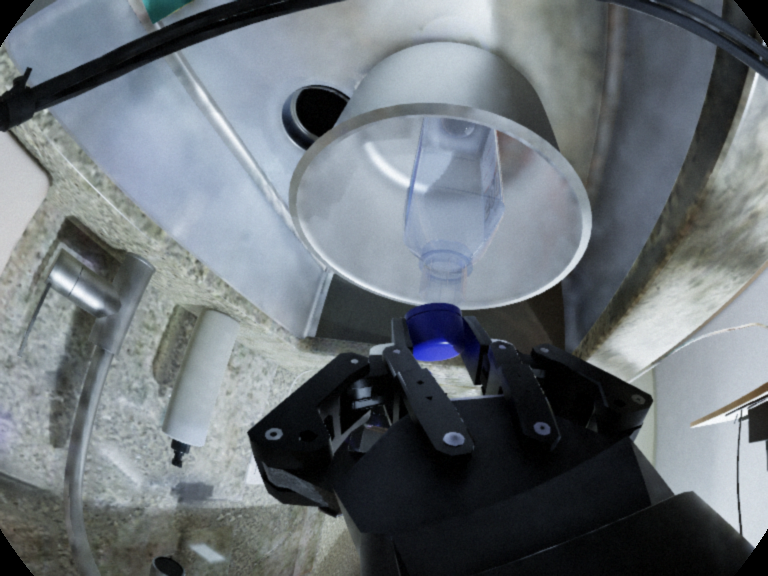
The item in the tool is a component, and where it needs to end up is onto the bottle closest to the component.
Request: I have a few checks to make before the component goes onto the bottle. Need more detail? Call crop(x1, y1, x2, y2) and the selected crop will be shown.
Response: crop(370, 260, 490, 380)
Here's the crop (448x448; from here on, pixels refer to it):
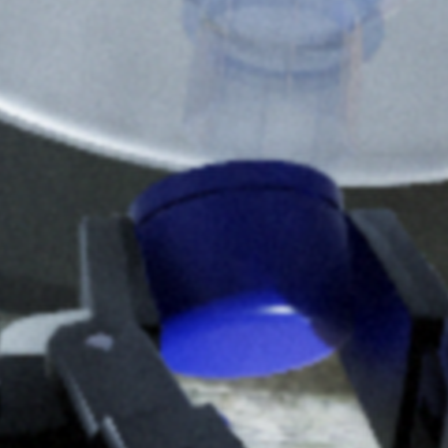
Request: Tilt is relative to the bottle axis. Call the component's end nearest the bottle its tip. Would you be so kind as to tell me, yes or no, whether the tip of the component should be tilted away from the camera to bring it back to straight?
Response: No
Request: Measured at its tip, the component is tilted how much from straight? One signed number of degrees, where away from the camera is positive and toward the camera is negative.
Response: +1.9°
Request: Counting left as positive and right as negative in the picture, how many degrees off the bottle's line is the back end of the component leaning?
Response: -12.6°
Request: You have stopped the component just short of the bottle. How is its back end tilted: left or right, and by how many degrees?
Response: Right, 12.6°
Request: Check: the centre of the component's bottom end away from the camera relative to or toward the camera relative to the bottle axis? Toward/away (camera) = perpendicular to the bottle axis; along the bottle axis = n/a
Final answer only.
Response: away
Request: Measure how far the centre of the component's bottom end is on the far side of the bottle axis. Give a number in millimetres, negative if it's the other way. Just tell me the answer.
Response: +5.1
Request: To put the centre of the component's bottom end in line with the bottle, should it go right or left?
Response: right
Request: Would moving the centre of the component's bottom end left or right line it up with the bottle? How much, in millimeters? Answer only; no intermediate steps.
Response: right, 3.7 mm
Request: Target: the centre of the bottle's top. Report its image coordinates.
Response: (269, 141)
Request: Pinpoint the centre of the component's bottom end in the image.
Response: (235, 210)
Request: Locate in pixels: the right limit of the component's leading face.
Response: (340, 201)
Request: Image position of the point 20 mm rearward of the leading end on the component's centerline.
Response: (248, 338)
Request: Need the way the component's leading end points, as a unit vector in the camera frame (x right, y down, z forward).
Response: [-0.03, -0.86, 0.51]
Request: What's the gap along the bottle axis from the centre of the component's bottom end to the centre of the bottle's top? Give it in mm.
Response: 9.3 mm
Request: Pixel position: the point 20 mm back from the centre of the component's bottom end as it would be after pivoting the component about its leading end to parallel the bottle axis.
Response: (216, 338)
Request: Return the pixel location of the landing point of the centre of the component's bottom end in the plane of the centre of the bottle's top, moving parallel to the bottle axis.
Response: (242, 153)
